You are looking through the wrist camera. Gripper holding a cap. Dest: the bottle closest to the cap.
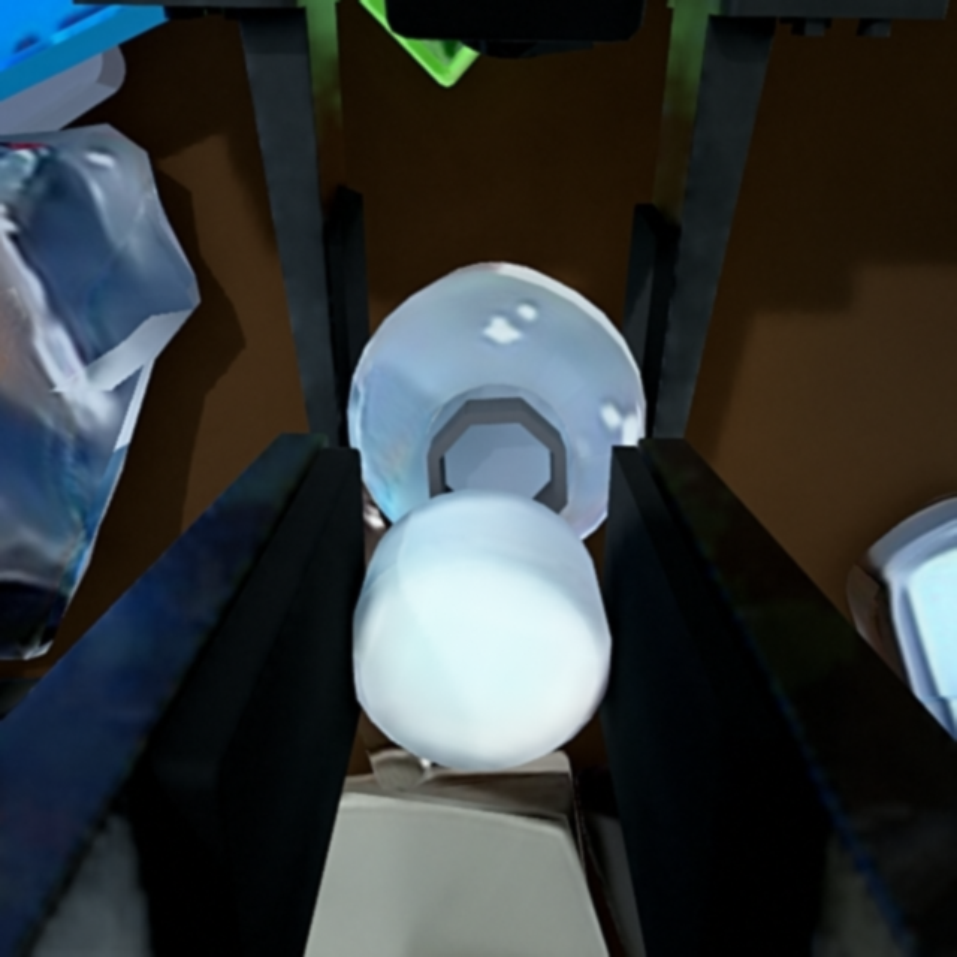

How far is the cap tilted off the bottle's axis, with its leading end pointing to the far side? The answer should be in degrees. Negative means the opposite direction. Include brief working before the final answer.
If it were straight, the cap would be seen about 23° from end-on
It's seen about 28° from end-on
Its rear end leans 28 - 23 = 5° to the far side, so its leading end points to the near side
Answer: -5
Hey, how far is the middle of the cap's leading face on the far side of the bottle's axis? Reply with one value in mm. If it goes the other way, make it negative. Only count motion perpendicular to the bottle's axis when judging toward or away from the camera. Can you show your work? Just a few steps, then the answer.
Leading end at (481, 597), bottle at (497, 481)
Gap along the axis ≈ 20.5 mm
Pushed straight on, it lands at (482, 527)
Its miss has a component of 46.4 px to the far side
Scale that way ≈ 8.2 px/mm
Offset = 46.4 / 8.2 = 5.7 mm
Answer: +5.7
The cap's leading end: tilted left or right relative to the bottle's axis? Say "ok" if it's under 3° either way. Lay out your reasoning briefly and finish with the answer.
Leading end at (481, 597)
10 mm back along its center line: (479, 653)
If it were straight, that would be at (480, 644)
The difference has a component of 1.2 px left
At about 12.0 px/mm, that's 1.2 / 12.0 = 0.1 mm
Its rear end leans asin(0.1 / 10) = 1° that way, so its leading end points right
Answer: ok
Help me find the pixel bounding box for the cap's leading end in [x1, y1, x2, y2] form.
[366, 489, 597, 695]
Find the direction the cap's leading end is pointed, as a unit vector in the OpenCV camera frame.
[0.02, -0.34, 0.94]
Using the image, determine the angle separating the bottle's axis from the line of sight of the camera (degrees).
16
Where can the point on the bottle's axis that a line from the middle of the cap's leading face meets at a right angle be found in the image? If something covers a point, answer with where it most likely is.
(500, 540)
